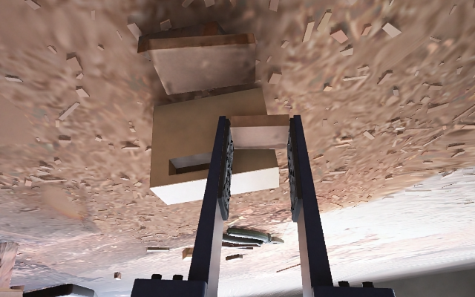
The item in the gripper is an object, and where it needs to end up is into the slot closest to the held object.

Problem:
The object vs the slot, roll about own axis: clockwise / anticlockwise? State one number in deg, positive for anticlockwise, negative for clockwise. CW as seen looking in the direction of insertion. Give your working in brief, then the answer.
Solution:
Across its leading end, its midline runs from [234, 144] to [287, 143]
Matched to the slot, that would run from [234, 148] to [286, 139]
So it's rolled about 10° clockwise
So: -10

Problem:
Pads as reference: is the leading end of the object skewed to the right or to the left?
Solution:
right
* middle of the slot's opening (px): [197, 162]
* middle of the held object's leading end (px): [260, 144]
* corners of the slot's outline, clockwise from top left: [168, 159], [224, 149], [226, 166], [168, 175]
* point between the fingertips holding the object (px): [259, 132]
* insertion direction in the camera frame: [0.14, 0.49, 0.86]
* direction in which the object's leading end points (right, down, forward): [0.15, 0.54, 0.83]
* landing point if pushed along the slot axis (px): [261, 148]
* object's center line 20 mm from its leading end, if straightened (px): [257, 126]
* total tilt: 3°
